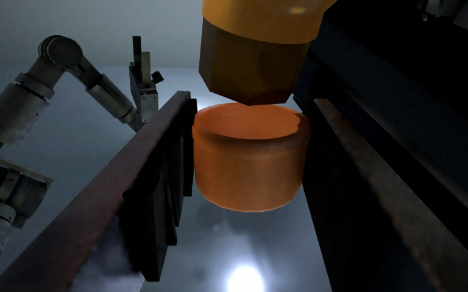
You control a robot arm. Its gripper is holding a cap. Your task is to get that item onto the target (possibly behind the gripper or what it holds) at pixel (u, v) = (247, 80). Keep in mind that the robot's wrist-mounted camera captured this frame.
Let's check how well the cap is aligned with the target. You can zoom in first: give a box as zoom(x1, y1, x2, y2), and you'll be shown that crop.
zoom(170, 30, 370, 230)
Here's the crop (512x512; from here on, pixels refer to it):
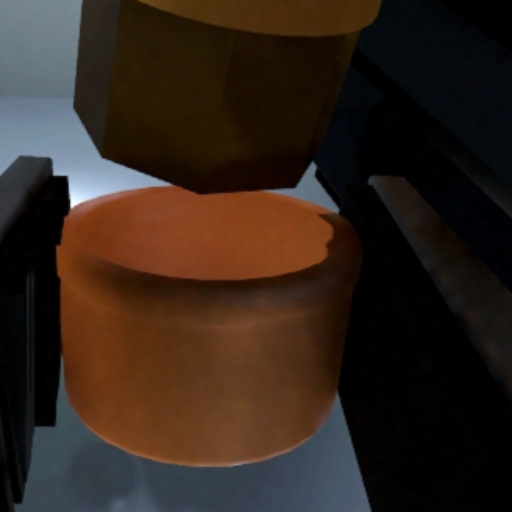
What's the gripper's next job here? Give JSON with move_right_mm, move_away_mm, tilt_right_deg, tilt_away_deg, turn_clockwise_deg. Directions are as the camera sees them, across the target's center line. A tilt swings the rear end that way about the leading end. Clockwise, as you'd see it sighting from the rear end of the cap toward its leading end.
{"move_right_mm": -3.0, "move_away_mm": 7.1, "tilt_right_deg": -10, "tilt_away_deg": 14, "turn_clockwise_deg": 0}
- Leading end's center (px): (206, 228)
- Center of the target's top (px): (199, 128)
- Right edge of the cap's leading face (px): (362, 236)
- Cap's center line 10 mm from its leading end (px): (202, 316)
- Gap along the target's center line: 0.70 cm
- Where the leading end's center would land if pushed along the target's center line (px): (221, 168)
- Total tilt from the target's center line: 18°
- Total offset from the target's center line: 0.77 cm
